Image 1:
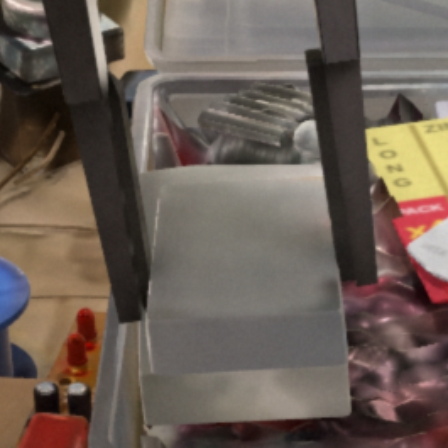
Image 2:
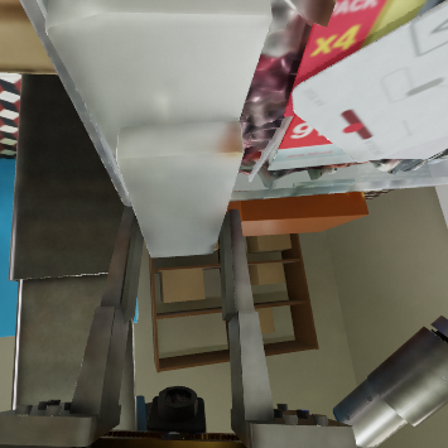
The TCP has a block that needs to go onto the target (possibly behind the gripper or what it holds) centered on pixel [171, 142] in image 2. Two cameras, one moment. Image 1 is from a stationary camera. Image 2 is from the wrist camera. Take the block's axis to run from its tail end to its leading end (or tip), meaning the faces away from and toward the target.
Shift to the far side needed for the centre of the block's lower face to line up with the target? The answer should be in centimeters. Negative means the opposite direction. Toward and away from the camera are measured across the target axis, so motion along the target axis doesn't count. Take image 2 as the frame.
-3.0
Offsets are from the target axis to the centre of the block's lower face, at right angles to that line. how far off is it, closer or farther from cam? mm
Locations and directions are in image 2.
farther, 30 mm
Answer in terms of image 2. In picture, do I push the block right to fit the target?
No
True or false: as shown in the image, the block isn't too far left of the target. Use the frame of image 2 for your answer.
True
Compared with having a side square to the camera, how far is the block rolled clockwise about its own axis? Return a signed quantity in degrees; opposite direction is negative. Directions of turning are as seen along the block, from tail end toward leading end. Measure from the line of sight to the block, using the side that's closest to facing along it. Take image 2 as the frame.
2
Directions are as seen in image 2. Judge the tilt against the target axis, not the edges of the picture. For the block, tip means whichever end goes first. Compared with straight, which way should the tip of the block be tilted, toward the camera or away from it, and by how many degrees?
Toward the camera, 12°
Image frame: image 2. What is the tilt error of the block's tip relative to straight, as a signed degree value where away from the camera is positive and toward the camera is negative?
+12°
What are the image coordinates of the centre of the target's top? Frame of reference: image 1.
(236, 258)
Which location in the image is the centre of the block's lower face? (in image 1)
(249, 292)
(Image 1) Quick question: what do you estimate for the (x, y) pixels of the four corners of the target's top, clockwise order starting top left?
(135, 166), (325, 157), (352, 365), (133, 375)
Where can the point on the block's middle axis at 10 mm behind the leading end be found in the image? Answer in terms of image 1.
(246, 243)
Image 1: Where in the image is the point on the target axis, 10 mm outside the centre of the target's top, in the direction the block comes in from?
(234, 215)
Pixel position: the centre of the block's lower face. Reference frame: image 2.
(181, 200)
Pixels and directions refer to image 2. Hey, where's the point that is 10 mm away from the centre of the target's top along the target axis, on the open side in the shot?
(173, 171)
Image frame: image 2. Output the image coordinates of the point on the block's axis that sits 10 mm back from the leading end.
(182, 221)
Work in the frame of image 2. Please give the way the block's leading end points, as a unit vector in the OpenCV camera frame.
[-0.07, -0.91, 0.42]
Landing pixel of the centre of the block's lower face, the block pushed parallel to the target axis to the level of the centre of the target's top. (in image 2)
(179, 179)
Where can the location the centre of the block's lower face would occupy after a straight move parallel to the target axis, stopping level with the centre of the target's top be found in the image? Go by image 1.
(250, 335)
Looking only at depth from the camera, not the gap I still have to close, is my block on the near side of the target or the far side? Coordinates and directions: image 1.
It's on the near side.
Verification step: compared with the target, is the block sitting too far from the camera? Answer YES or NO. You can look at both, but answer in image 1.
NO
